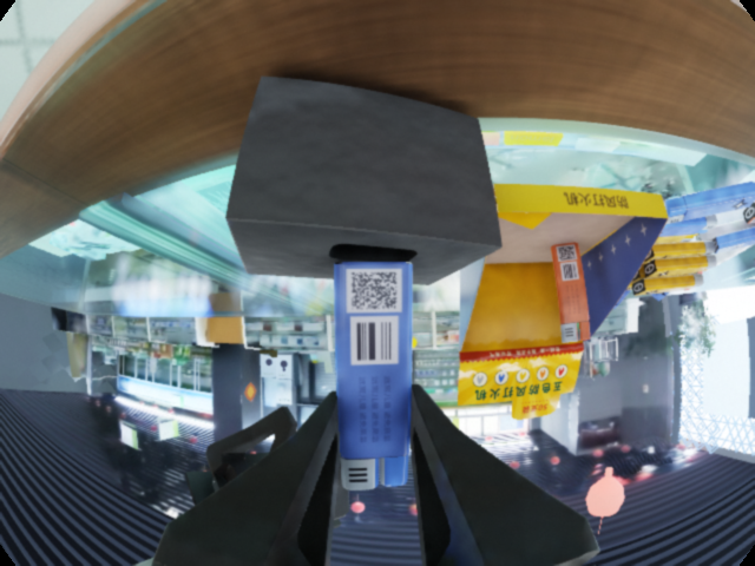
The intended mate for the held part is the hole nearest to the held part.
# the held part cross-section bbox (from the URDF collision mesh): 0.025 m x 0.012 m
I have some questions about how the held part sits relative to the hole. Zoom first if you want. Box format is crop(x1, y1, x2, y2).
crop(140, 146, 560, 566)
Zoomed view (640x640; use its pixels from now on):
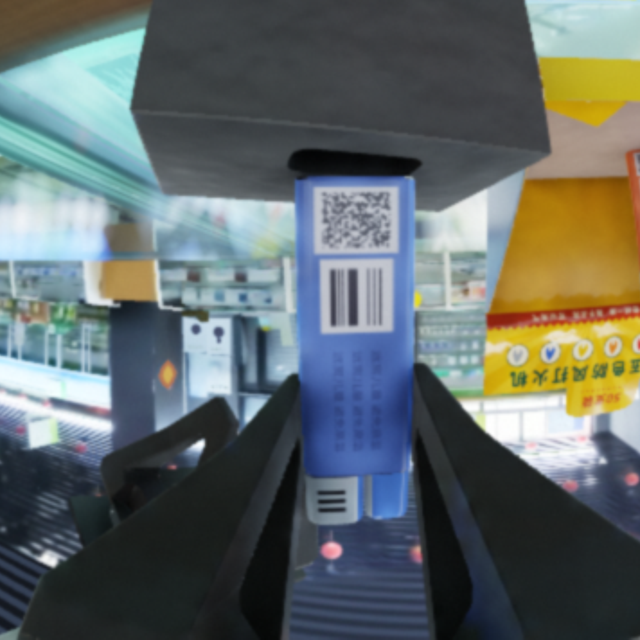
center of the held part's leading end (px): [354, 177]
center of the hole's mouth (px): [354, 165]
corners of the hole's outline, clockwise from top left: [294, 147], [428, 159], [402, 180], [284, 170]
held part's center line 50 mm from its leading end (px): [355, 400]
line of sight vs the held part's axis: 88°
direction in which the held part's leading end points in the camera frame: [-0.01, -1.00, -0.02]
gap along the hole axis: 0.3 cm
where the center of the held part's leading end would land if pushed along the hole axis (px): [354, 164]
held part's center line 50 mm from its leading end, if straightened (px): [355, 418]
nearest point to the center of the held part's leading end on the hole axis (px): [354, 177]
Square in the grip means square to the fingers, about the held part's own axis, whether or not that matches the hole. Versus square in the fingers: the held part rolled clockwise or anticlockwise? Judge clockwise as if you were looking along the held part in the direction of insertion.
clockwise
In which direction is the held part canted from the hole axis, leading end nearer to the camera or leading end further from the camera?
nearer
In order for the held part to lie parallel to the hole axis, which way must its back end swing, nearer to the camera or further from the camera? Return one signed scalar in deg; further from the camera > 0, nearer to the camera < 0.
-15
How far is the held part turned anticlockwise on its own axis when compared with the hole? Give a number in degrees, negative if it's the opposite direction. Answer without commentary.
+11
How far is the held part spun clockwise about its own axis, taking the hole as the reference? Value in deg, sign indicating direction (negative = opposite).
-11
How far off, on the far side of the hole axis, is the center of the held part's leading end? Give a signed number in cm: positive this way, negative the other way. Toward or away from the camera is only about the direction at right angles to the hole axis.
0.0
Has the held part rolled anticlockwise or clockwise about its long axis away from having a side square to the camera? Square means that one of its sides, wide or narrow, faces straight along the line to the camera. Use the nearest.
clockwise
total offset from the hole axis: 0.0 cm
